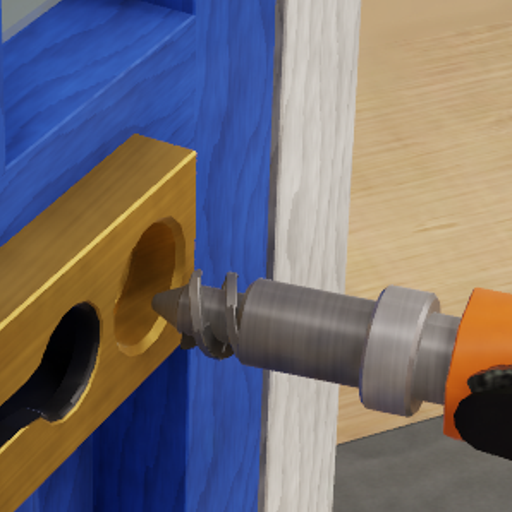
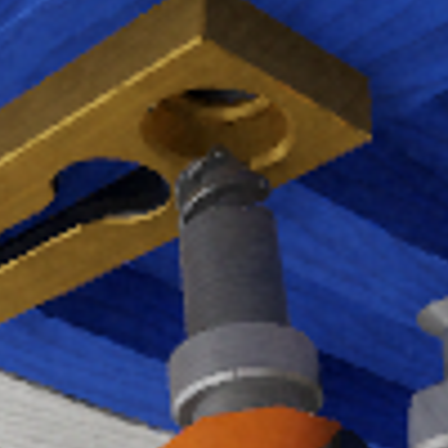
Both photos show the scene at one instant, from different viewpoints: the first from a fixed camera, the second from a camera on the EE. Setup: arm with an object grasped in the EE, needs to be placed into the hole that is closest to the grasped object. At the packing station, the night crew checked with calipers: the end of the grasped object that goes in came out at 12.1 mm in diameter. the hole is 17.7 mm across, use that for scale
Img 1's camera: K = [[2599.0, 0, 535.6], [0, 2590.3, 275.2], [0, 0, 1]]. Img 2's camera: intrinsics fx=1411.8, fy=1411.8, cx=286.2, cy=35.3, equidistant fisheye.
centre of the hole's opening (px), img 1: [147, 285]
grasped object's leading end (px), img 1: [153, 301]
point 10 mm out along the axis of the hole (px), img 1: [213, 305]
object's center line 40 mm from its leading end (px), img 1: [438, 358]
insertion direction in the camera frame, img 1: [-0.92, -0.27, 0.27]
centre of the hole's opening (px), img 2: [217, 130]
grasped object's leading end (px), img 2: [218, 148]
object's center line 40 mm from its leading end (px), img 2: [250, 425]
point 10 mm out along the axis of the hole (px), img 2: [215, 197]
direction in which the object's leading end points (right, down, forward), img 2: [-0.12, -0.72, 0.69]
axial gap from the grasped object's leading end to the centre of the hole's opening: 2 mm
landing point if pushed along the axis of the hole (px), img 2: [218, 138]
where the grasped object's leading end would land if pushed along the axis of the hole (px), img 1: [143, 298]

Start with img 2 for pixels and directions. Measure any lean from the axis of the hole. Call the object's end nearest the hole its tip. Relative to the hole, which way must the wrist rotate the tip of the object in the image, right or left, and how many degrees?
Right, 6.4 degrees

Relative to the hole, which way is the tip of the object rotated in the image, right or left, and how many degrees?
Left, 6.4 degrees

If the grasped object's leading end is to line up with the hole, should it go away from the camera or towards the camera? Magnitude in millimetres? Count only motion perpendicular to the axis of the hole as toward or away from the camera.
towards, 2 mm

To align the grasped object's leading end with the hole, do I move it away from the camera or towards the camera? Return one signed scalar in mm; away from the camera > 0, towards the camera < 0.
-2

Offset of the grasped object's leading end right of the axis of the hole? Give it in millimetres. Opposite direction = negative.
0

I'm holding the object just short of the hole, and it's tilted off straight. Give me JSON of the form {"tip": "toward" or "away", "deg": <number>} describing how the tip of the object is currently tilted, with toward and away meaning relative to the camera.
{"tip": "away", "deg": 6.9}

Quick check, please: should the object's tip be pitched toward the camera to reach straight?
Yes

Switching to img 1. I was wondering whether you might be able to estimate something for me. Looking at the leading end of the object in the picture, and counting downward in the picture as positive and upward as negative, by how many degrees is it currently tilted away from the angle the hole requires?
+5.5°

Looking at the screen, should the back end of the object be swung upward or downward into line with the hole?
downward
